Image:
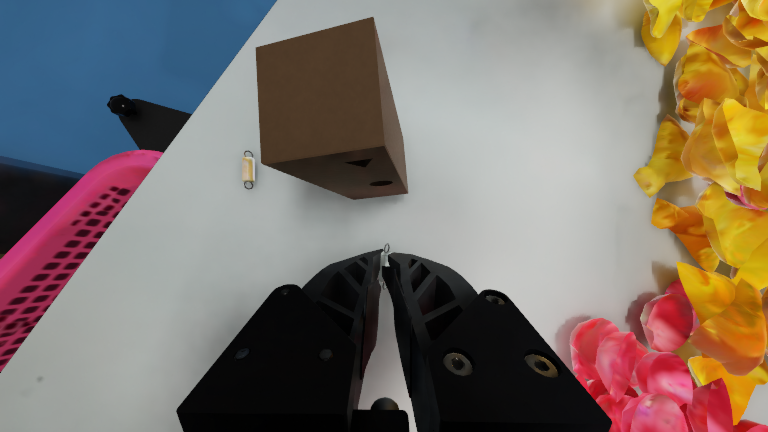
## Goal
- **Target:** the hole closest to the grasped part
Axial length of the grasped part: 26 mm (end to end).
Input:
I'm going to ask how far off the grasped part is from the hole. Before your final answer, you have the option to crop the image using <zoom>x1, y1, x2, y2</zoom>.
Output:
<zoom>290, 140, 470, 320</zoom>
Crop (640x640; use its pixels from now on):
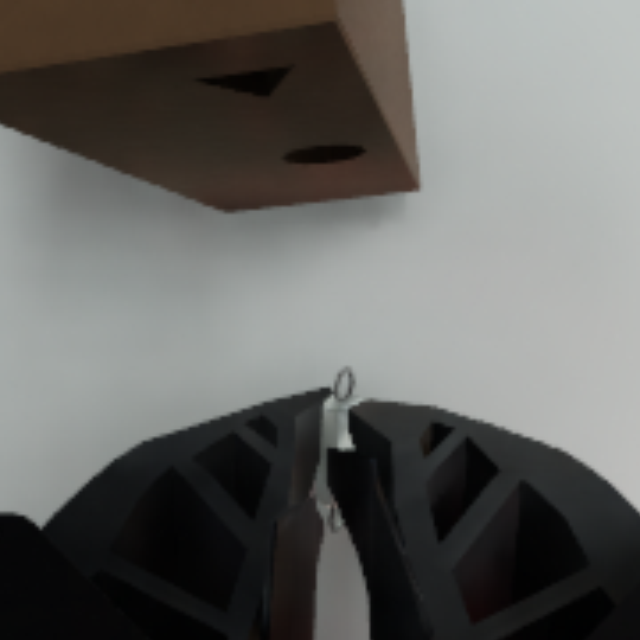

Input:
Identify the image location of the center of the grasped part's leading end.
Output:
(345,365)

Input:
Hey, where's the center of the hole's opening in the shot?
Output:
(324,154)

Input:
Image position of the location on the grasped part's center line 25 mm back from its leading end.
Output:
(338,523)

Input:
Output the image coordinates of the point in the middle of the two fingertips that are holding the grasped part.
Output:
(340,445)

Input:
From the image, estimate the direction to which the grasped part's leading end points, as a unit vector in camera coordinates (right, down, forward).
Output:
[0.04, -0.99, -0.16]

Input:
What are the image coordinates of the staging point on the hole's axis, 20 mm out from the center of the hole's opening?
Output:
(336,295)

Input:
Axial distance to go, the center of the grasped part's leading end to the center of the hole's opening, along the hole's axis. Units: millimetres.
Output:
30.2 mm

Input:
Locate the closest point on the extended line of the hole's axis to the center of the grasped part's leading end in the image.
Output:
(342,368)

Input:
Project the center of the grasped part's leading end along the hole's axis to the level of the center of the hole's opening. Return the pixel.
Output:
(327,165)

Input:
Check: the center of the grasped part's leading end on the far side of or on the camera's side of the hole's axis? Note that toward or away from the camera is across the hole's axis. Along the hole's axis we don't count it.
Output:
far side

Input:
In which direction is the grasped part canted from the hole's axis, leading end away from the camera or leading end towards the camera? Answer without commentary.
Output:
towards

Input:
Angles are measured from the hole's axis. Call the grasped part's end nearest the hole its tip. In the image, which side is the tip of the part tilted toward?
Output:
Right
